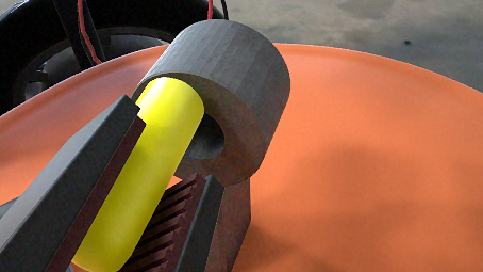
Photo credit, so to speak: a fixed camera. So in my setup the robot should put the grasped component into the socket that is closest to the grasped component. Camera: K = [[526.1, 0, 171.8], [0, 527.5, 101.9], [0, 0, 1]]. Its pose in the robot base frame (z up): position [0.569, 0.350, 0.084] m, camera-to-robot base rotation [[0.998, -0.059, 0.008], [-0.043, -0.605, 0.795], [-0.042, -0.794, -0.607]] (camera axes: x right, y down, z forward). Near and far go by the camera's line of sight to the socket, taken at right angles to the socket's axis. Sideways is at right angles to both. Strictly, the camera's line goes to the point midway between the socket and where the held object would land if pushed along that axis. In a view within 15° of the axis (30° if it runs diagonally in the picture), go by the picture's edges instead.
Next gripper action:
Swing the grasped component's tail end 3 degrees left, pivoting on its leading end. Shift the grasped component 8.7 mm right and 9.4 mm to the far side. Then push it straight in.
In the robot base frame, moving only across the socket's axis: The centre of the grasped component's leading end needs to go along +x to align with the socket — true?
yes
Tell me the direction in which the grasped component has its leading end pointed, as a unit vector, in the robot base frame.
[0.40, 0.92, 0.05]
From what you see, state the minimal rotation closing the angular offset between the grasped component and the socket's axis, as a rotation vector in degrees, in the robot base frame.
[-3, 1, -2]
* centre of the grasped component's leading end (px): [174, 102]
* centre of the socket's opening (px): [193, 133]
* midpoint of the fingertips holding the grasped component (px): [139, 173]
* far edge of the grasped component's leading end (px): [163, 120]
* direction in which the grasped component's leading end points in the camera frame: [0.36, -0.62, 0.70]
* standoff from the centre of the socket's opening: 3.2 mm
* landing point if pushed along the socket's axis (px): [179, 95]
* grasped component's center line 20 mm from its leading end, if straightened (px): [140, 151]
